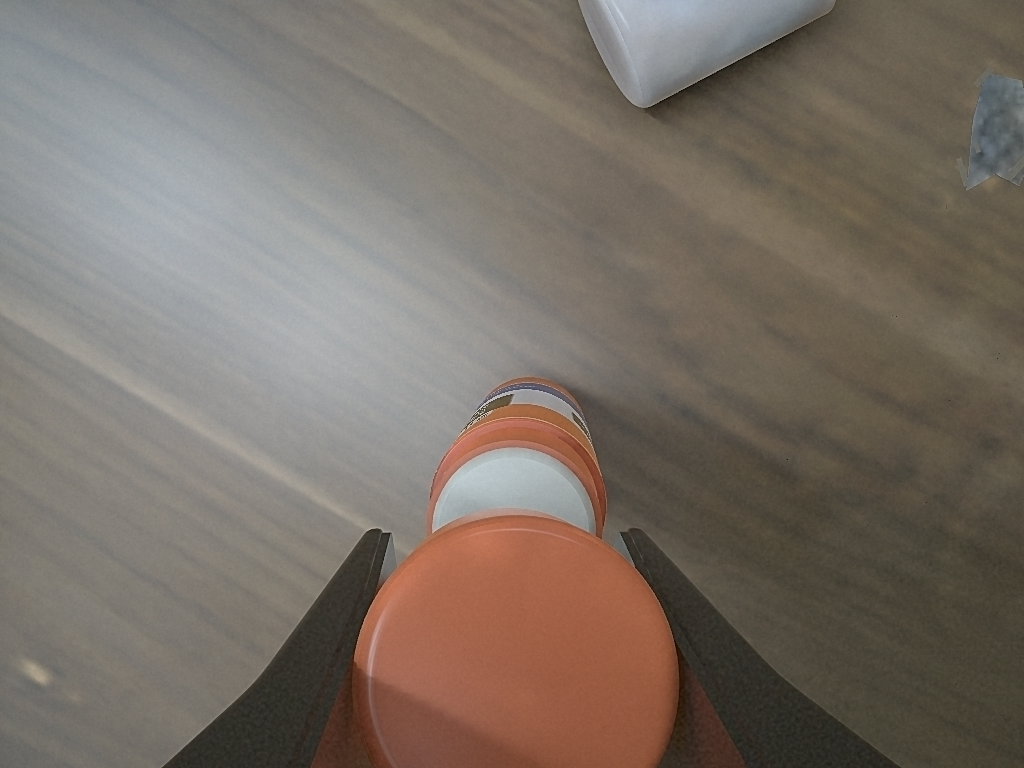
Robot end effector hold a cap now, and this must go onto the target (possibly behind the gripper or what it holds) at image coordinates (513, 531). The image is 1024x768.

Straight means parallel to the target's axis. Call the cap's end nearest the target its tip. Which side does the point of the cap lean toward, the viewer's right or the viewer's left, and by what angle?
The viewer's left, 4°
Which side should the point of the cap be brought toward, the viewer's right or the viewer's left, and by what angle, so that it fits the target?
The viewer's right, 4°
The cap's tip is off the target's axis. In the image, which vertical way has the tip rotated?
Down
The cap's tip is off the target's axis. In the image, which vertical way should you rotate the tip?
Up
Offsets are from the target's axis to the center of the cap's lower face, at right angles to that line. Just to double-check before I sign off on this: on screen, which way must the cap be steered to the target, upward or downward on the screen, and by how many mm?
Upward, 4 mm
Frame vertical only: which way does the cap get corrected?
Toward the top
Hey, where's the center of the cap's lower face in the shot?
(508, 637)
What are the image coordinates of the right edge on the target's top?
(596, 532)
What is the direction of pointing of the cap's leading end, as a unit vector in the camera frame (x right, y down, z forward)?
[-0.03, 0.11, 0.99]
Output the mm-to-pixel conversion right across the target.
7.3
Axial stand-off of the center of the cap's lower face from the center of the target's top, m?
Unclear from nearly end-on: about 0.024 to 0.038 m. A side view would settle it.
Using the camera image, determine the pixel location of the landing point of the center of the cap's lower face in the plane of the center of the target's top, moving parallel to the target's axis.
(518, 559)
